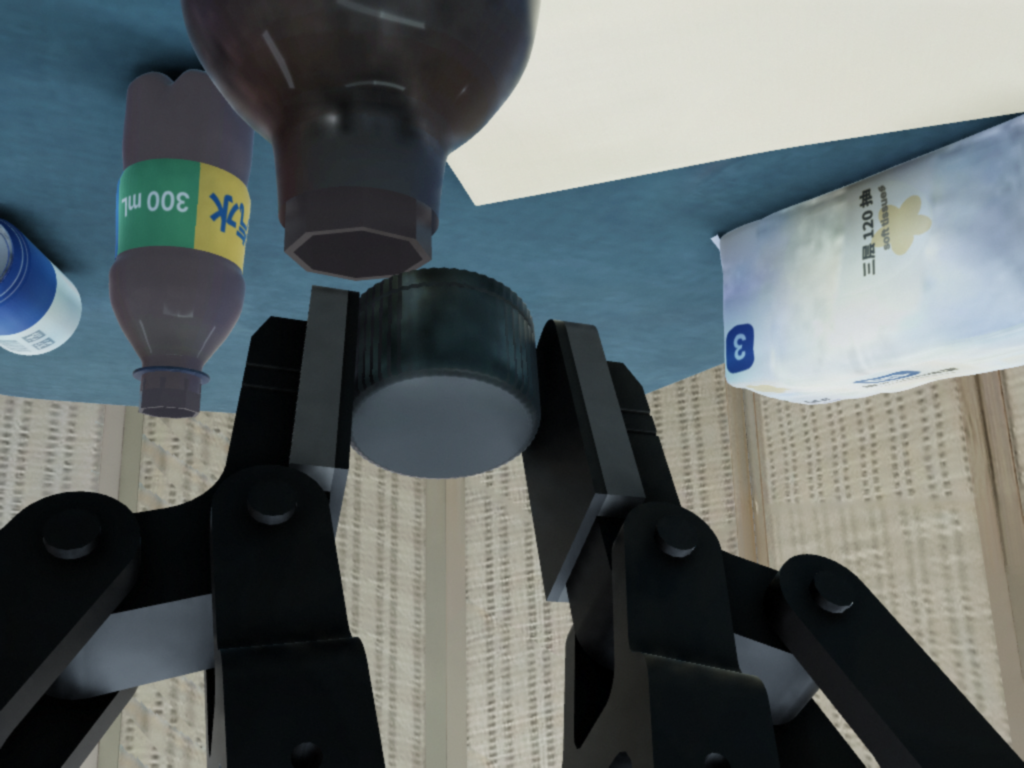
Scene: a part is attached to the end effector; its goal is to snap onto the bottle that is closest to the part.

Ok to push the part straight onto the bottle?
Not yet. Tilt the part's rear end 23.5° to the far side, pivoting on its leading end. Shift the part 13.5 mm left and 7.6 mm to the far side. Then guide it straight on.

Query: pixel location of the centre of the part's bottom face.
[440, 332]

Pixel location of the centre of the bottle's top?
[358, 256]

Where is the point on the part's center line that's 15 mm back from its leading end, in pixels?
[441, 409]

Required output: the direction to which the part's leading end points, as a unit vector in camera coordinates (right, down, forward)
[-0.06, -0.79, 0.61]

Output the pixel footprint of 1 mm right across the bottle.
6.0

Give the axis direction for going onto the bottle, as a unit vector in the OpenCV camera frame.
[-0.02, -0.97, 0.24]

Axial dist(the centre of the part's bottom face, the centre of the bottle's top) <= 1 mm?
No

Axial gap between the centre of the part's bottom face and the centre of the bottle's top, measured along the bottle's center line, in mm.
15.6 mm

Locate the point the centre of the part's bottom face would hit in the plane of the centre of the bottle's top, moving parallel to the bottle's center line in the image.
[440, 241]

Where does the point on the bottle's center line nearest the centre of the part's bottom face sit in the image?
[355, 344]
